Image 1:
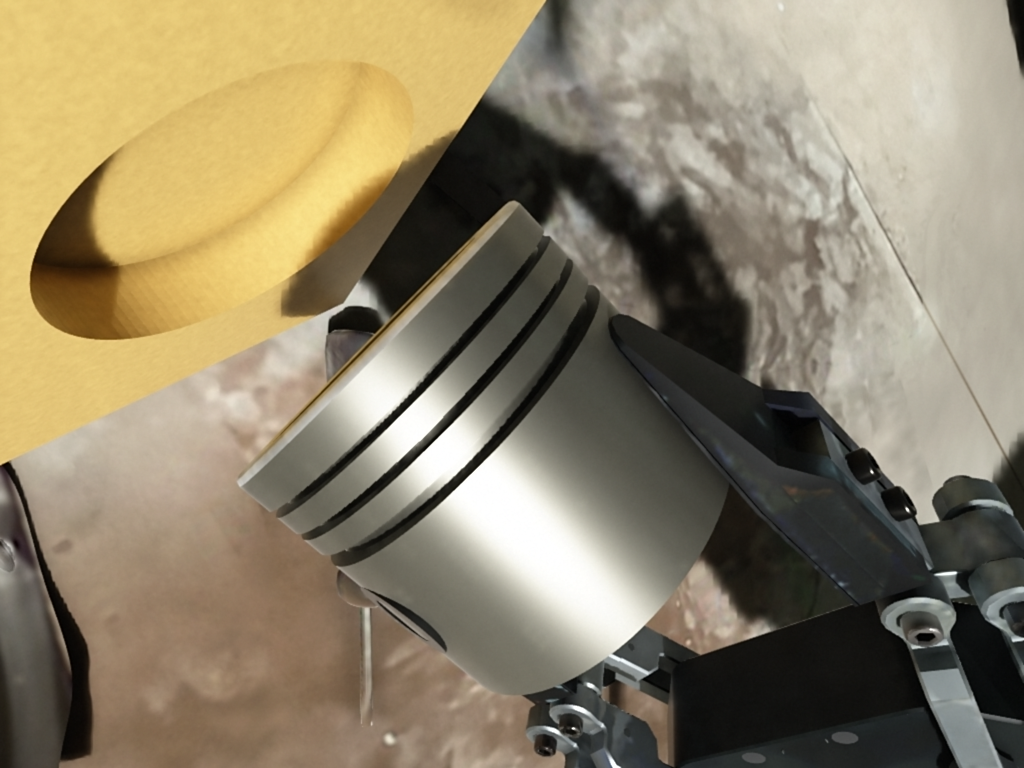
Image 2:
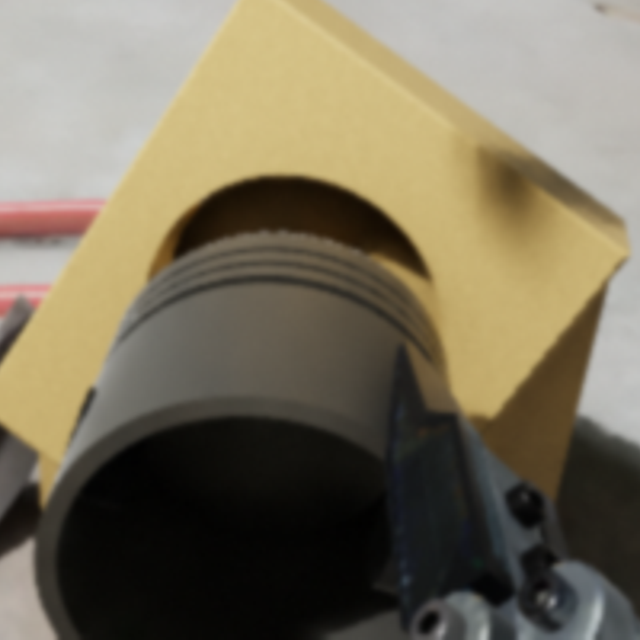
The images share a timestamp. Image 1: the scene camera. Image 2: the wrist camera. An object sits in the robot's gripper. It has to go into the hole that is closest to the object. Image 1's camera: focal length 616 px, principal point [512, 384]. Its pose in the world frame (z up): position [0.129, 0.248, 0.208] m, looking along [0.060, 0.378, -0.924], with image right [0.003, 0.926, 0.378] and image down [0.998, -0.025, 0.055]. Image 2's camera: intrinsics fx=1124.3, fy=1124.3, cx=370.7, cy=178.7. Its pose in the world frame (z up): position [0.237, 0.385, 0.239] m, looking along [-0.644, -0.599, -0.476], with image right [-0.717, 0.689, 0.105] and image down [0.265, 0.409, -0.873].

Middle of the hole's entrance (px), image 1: [251, 218]
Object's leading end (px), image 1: [377, 334]
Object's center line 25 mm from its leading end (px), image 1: [486, 438]
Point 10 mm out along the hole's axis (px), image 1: [290, 269]
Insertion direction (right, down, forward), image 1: [-0.60, -0.80, -0.01]
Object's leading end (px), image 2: [280, 382]
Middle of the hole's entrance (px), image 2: [289, 325]
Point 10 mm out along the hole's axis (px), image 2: [277, 341]
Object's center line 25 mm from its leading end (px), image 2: [267, 468]
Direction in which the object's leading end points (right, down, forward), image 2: [0.01, -0.39, 0.92]
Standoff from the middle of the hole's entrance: 25.9 mm
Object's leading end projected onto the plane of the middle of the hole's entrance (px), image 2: [311, 334]
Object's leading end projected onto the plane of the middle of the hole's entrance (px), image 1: [279, 206]
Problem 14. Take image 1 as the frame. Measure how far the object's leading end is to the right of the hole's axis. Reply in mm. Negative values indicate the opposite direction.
+4.7
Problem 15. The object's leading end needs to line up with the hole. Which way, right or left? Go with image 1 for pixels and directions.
Left
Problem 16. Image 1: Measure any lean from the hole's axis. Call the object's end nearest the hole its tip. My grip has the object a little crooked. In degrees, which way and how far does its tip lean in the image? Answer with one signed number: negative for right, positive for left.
10°
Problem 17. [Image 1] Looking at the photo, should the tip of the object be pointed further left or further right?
It should be pointed further right.
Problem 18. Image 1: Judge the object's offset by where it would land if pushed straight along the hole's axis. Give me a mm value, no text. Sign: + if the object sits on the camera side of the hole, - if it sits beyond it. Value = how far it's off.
-1.6
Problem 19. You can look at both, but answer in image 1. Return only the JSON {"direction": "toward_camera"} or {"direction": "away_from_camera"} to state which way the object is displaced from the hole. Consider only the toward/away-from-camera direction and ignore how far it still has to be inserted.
{"direction": "away_from_camera"}
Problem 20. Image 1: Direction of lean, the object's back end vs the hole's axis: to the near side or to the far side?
Far side
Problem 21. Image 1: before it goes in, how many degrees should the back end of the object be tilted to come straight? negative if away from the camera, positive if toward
+11°
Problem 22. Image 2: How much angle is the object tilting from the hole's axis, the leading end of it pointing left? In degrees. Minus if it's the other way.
+9
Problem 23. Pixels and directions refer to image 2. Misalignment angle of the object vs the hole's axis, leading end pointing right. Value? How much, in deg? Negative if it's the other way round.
-9
